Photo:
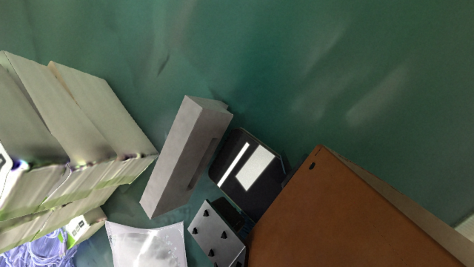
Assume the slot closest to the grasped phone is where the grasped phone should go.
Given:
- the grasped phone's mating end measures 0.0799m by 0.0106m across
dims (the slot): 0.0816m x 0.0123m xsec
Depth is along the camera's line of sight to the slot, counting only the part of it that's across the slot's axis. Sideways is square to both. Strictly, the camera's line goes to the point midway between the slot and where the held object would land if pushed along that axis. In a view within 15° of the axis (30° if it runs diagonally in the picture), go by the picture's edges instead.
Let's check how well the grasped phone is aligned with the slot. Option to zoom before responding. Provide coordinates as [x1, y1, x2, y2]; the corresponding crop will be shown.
[180, 60, 320, 200]
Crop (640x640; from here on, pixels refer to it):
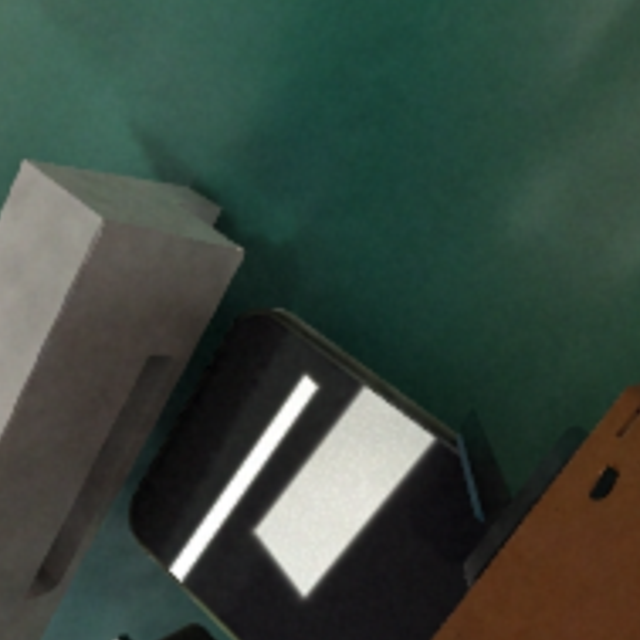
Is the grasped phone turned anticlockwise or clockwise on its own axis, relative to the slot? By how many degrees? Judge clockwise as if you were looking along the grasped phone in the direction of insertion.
1° clockwise
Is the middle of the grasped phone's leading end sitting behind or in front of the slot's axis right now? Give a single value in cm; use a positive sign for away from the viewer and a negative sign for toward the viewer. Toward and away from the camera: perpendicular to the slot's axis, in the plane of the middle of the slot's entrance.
0.47
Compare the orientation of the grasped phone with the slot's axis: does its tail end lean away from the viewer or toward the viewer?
Away
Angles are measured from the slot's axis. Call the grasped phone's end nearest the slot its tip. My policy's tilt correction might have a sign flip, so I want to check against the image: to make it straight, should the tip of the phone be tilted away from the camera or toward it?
The tip should be tilted away from the camera.
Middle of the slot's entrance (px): [99, 481]
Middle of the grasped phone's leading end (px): [188, 411]
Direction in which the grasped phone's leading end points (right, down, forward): [-0.73, -0.56, 0.40]
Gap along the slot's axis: 0.29 cm
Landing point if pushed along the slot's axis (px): [181, 405]
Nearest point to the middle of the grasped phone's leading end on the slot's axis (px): [105, 488]
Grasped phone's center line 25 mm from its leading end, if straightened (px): [251, 465]
